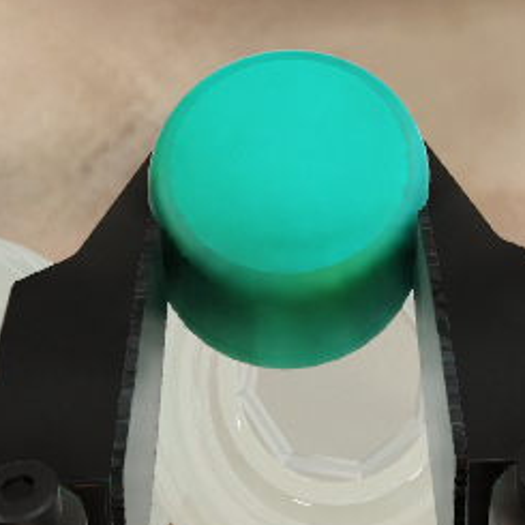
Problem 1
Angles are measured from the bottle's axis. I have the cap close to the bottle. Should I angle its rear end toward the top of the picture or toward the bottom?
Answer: Bottom

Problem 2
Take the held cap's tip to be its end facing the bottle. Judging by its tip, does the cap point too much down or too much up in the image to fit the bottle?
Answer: down

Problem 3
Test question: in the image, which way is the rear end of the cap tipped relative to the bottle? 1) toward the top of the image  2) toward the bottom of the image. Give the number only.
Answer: 1

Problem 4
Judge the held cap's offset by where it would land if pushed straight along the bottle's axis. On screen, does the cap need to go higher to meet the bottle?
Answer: No

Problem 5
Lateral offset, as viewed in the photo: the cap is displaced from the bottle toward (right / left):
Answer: Left
